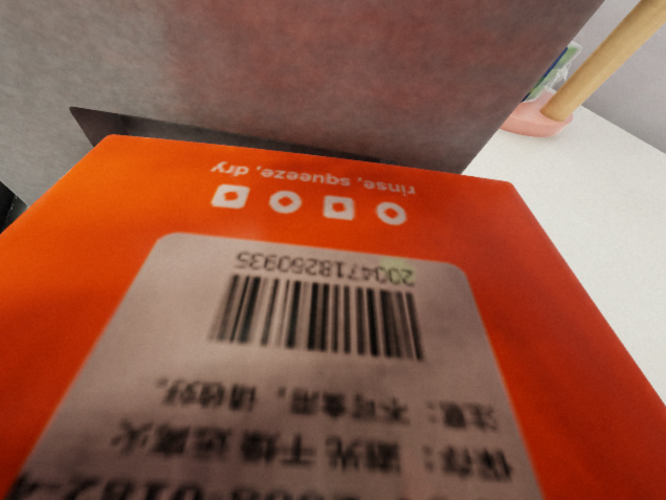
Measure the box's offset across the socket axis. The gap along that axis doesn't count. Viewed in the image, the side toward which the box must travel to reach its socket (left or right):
Left
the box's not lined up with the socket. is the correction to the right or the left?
to the left
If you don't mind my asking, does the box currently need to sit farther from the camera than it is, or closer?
farther
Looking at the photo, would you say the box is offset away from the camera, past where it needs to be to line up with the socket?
No
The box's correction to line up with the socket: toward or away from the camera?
Away
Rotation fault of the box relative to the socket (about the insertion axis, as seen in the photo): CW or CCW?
CCW
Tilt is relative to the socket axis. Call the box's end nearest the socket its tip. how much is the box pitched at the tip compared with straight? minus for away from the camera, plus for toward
-1.6°
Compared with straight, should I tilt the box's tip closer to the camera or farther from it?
Closer to the camera.
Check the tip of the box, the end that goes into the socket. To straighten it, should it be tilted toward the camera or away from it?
Toward the camera
